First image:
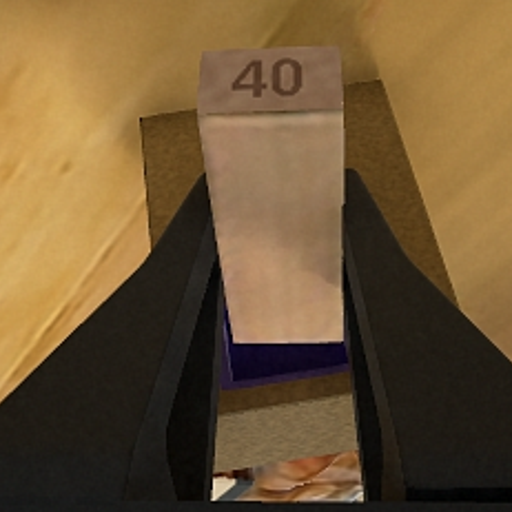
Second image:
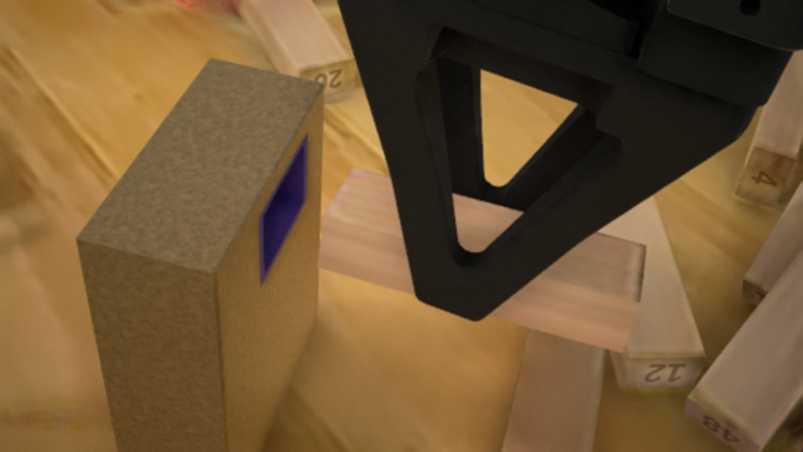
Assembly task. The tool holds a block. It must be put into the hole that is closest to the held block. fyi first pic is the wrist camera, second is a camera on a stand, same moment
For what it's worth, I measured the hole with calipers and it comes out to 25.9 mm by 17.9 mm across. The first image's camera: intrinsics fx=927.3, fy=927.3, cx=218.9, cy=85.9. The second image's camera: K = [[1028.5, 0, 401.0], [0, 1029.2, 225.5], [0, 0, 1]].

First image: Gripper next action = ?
Roll the block 9.3° counterclockwise, as seen from its back end. Move the block 0.2 cm away from the camera. Then guide it straight in.
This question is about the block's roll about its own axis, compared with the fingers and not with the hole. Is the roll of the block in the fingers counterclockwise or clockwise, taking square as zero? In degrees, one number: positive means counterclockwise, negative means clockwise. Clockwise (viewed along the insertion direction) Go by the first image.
-0.1
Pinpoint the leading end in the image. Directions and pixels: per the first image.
[287, 312]
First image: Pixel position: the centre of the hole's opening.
[286, 333]
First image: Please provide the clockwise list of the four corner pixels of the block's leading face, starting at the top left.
[235, 284], [340, 283], [343, 342], [233, 343]
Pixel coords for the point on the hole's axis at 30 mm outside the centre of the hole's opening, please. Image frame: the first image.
[278, 254]
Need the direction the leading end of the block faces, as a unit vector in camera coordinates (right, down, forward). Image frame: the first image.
[0.09, 0.70, 0.71]
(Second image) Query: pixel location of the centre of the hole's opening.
[284, 208]
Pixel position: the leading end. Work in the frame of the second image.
[334, 215]
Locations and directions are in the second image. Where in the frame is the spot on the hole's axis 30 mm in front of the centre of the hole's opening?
[415, 240]
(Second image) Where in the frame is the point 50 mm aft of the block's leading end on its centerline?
[559, 277]
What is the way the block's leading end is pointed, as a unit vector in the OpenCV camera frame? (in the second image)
[-0.96, -0.26, 0.13]
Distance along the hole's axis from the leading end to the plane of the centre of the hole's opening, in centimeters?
1.2 cm
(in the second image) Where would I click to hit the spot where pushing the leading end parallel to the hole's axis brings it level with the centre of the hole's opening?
[283, 203]
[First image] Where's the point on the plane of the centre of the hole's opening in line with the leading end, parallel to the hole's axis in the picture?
[290, 341]
